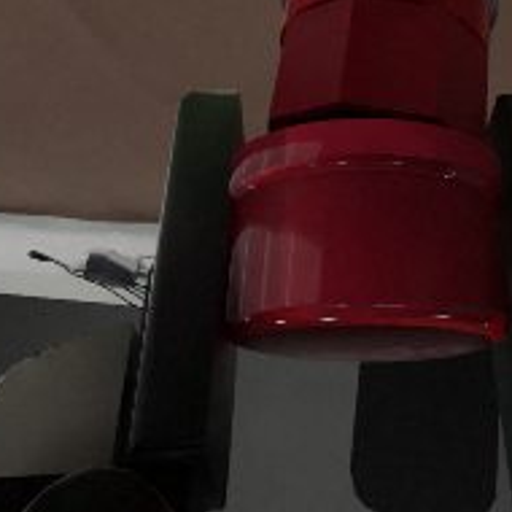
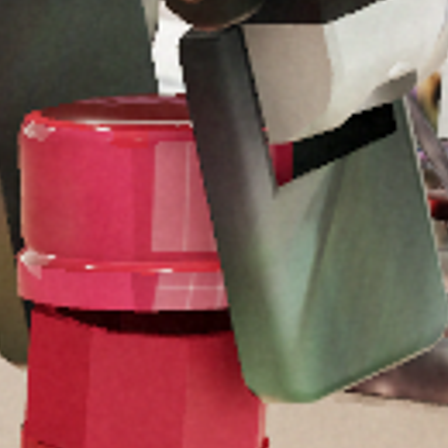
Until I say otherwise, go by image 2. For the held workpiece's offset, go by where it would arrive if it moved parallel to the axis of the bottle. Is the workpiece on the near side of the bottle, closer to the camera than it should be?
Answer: No
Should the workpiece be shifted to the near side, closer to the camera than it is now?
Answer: Yes
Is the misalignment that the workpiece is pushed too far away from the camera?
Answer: Yes
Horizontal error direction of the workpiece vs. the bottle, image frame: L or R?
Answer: R
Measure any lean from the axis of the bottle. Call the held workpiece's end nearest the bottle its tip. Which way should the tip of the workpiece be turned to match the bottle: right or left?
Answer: Left
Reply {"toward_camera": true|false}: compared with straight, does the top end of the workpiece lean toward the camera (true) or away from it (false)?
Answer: {"toward_camera": false}
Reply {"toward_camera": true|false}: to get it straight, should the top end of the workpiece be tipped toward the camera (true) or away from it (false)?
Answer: {"toward_camera": true}
